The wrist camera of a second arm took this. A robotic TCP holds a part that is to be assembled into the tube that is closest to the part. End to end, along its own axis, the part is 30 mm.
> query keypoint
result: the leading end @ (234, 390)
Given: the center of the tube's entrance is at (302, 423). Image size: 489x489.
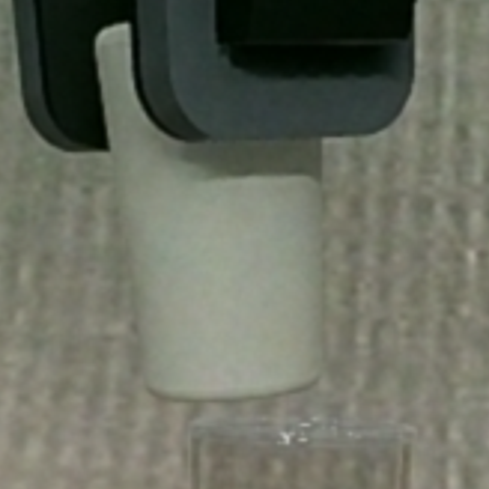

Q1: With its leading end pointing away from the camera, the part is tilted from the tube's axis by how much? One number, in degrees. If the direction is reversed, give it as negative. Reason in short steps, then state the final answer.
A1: If it were straight, the part would be seen about 87° from end-on
It's seen about 82° from end-on
Its back end leans 87 - 82 = 5° towards the camera, so its leading end points away from the camera
=> 5
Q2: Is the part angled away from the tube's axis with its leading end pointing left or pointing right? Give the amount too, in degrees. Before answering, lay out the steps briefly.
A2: Leading end at (234, 390)
20 mm back along its center line: (217, 152)
If it were straight, that would be at (238, 153)
The difference has a component of 20.9 px left
At about 11.46 px/mm, that's 20.9 / 11.46 = 1.8 mm
Its back end leans asin(1.8 / 20) = 5° that way, so its leading end points right
=> 5° right
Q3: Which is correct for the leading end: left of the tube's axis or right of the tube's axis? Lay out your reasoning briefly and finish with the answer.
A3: Leading end at (234, 390), tube at (302, 423)
Gap along the axis ≈ 2.3 mm
Pushed straight in, it lands at (233, 416)
Its miss has a component of 68.8 px left
Scale that way ≈ 11.05 px/mm
Offset = 68.8 / 11.05 = 6.2 mm
=> Left
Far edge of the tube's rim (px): (300, 417)
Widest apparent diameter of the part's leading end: 178 px
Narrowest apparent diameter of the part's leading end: 25 px
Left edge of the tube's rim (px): (202, 420)
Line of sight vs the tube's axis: 86°
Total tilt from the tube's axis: 7°
